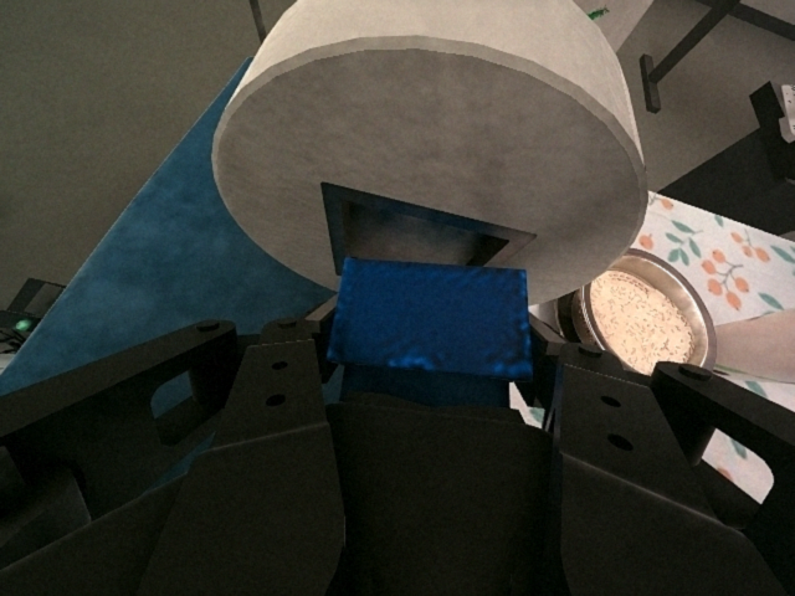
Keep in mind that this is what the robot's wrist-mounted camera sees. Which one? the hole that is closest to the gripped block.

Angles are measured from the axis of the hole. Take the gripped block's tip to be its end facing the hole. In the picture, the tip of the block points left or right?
left

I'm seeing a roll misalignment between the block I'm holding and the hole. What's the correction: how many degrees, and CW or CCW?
12° CW

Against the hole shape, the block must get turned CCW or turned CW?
CW

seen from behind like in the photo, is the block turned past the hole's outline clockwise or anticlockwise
anticlockwise

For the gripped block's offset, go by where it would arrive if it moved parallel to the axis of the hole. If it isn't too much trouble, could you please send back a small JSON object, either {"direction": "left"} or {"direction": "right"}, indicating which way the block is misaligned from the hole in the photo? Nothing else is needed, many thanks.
{"direction": "right"}
